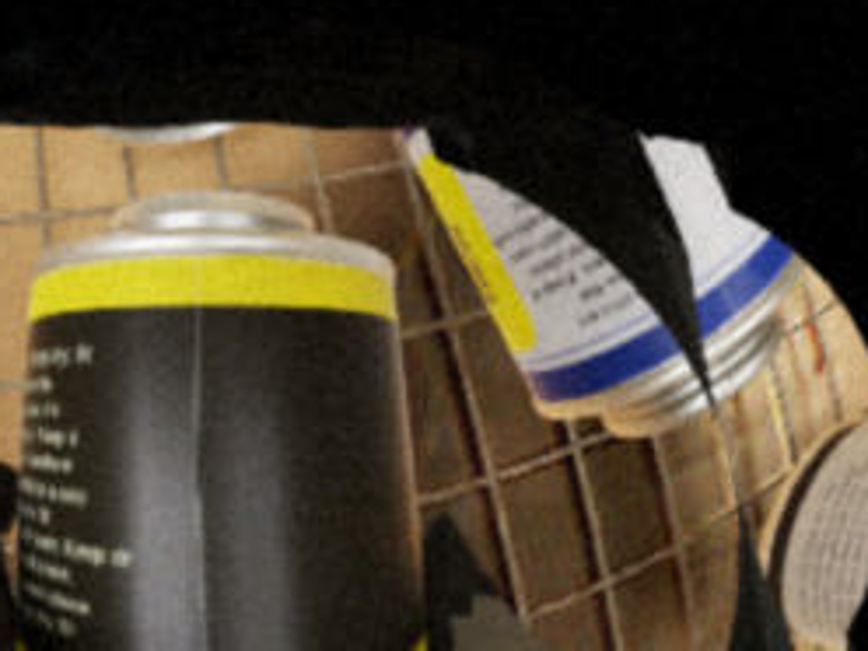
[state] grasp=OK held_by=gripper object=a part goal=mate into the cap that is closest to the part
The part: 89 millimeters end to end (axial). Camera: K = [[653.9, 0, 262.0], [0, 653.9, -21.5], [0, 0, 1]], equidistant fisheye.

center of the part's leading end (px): (211, 229)
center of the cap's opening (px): (184, 105)
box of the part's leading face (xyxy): [109, 191, 313, 258]
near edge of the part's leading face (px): (207, 191)
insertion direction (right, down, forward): [-0.22, -0.82, 0.53]
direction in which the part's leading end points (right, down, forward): [-0.04, -0.75, 0.66]
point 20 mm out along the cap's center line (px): (202, 195)
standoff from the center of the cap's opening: 27 mm
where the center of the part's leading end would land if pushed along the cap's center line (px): (187, 105)
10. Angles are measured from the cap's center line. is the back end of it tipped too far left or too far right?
left
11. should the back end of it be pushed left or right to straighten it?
right
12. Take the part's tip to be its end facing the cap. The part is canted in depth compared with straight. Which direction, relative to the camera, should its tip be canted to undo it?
Toward the camera
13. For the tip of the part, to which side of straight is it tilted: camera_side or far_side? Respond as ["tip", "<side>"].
["tip", "far_side"]
